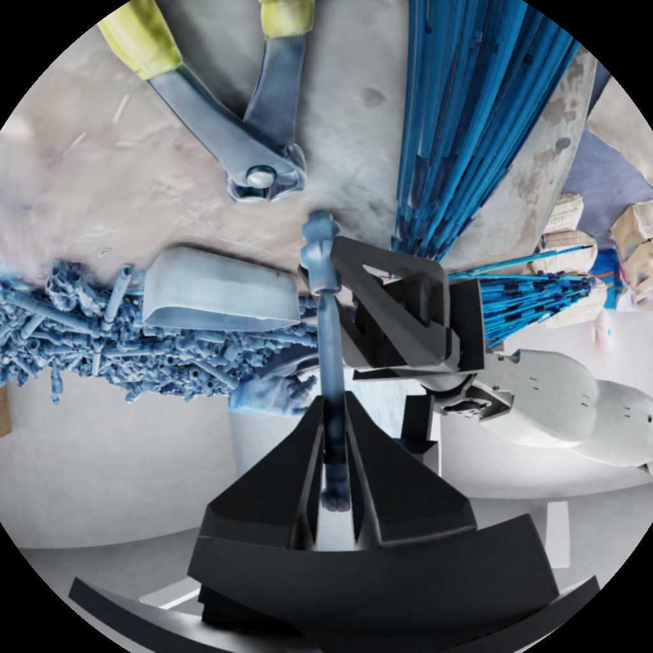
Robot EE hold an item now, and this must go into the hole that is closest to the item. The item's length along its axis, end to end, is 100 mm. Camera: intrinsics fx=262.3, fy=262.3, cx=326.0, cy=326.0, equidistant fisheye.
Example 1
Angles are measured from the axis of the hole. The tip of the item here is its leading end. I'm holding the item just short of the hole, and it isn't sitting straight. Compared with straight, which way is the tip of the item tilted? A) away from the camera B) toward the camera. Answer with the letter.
A

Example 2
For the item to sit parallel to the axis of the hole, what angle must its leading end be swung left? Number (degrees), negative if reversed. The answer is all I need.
1.5

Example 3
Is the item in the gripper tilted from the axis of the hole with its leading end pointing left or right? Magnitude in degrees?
1.5° right
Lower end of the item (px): (326, 295)
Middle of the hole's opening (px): (326, 291)
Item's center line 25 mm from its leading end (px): (330, 348)
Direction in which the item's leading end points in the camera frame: [-0.07, -0.97, 0.21]
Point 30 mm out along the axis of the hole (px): (332, 354)
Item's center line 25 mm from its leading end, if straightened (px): (331, 348)
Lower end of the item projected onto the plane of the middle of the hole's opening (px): (326, 291)
